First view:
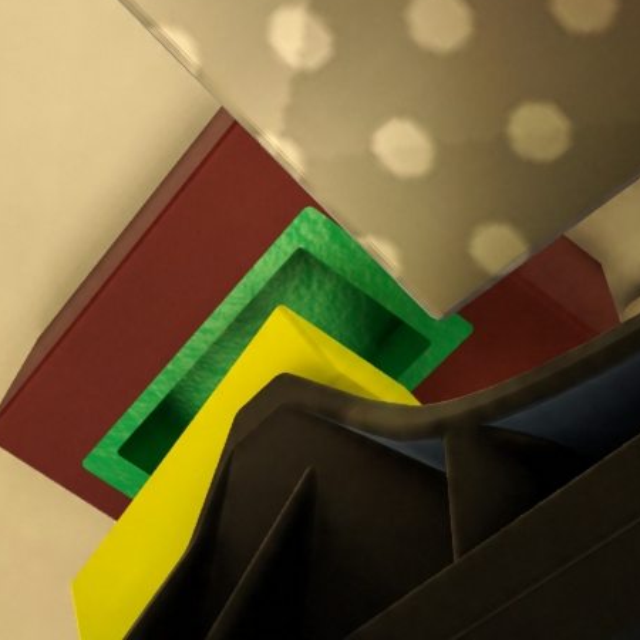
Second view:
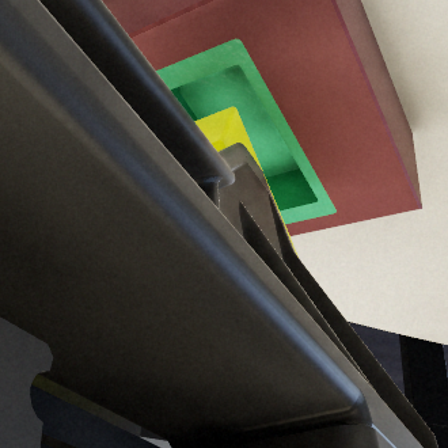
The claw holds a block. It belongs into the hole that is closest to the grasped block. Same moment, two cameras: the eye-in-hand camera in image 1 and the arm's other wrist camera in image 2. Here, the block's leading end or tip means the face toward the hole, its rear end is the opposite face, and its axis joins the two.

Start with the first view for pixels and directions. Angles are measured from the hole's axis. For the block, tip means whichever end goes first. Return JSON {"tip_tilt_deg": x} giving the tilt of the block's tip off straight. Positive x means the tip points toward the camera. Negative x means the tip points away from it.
{"tip_tilt_deg": -15}
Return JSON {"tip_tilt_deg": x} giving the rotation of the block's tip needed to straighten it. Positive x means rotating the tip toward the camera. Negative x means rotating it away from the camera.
{"tip_tilt_deg": 15}
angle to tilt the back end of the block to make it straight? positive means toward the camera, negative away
-15°
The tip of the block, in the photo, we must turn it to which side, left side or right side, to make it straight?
right
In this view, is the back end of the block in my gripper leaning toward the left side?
No
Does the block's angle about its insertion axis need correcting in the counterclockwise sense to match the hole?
Yes.
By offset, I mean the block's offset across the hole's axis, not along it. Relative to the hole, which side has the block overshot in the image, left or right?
Left
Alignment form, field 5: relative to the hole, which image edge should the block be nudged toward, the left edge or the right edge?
Right edge
